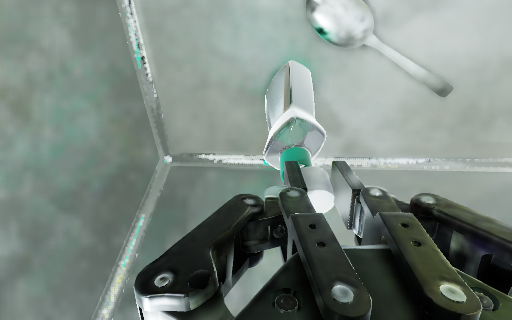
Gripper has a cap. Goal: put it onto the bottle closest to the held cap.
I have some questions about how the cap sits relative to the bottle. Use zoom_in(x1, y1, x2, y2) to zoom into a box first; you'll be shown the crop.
zoom_in(260, 110, 360, 210)
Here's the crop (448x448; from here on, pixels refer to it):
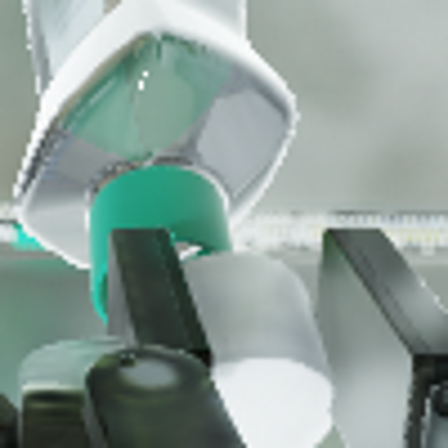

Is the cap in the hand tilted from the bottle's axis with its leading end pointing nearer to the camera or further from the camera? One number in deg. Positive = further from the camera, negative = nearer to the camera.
-3

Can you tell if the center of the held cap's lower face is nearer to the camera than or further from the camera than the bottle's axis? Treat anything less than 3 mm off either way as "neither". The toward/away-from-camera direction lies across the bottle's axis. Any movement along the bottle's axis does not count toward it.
neither
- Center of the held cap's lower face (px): (219, 314)
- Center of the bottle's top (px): (165, 292)
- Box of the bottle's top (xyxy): [93, 237, 238, 342]
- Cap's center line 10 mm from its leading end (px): (234, 371)
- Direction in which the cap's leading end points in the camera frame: [-0.06, -0.68, 0.73]
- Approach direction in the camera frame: [0.03, -0.65, 0.76]

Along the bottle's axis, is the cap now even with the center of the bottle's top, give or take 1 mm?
No
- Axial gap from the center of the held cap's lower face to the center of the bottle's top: 6.3 mm
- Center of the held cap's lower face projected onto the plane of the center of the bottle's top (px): (214, 281)
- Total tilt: 5°
